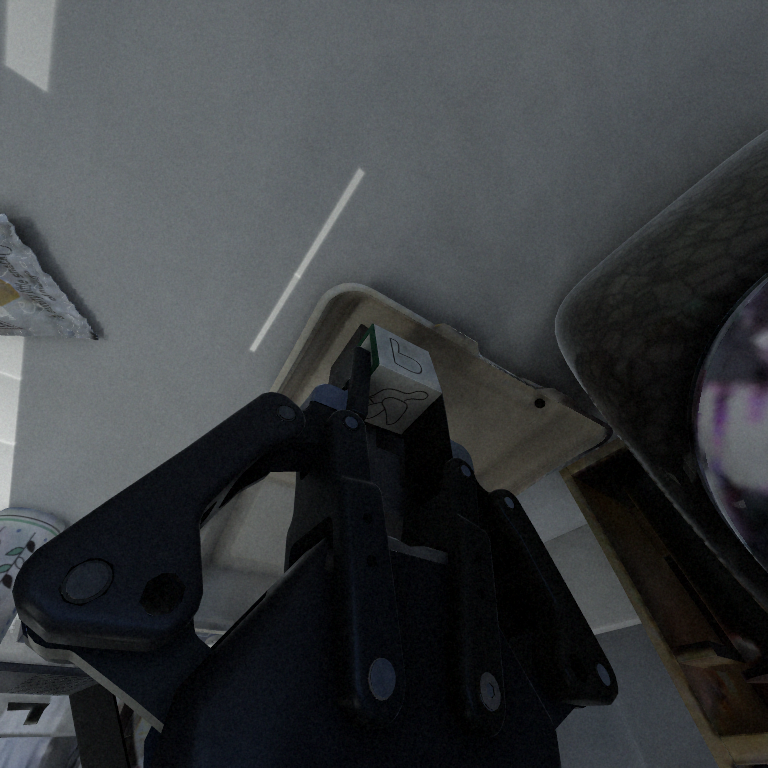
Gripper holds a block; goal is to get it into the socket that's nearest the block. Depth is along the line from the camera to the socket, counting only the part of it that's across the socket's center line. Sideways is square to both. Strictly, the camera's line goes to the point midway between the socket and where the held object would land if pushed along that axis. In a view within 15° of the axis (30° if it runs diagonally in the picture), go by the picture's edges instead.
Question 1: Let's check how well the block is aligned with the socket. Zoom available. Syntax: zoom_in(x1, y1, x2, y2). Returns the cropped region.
zoom_in(270, 270, 510, 510)
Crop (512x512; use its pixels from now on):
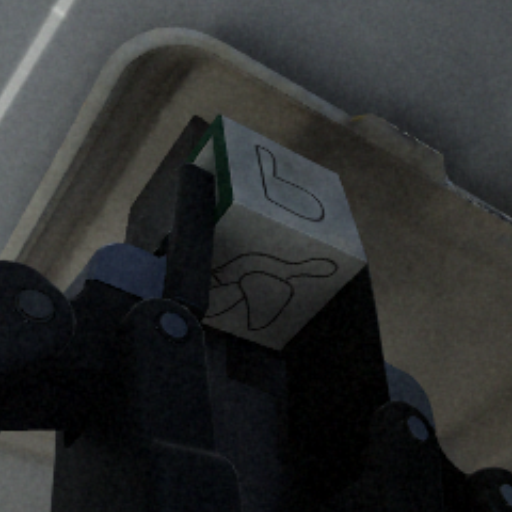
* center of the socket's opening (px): x=286, y=348
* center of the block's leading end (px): x=213, y=280
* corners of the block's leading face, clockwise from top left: x=149, y=211, x=265, y=261, x=280, y=353, x=146, y=304
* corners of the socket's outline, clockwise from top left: x=224, y=274, x=335, y=325, x=352, y=427, x=224, y=376
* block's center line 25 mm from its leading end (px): x=277, y=200
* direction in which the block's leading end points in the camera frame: [-0.54, 0.67, 0.52]
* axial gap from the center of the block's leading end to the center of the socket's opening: 3.5 mm
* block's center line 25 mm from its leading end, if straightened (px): x=278, y=202
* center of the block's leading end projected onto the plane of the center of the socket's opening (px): x=204, y=290
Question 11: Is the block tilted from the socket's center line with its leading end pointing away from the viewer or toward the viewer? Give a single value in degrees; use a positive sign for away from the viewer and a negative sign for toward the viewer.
-0.6
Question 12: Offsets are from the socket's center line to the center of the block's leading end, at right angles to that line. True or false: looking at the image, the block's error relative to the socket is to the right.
False
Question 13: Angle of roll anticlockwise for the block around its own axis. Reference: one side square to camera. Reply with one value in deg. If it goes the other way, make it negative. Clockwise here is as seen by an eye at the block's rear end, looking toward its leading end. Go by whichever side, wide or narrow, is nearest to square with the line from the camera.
28.4
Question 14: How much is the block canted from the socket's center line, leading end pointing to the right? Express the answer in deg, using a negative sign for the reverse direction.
1.1
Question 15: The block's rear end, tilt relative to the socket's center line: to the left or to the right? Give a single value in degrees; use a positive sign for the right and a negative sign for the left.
-1.1
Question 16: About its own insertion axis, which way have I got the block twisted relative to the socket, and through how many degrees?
Counterclockwise, through 3.4 degrees.
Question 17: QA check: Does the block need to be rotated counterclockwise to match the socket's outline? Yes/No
No
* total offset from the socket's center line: 22.6 mm
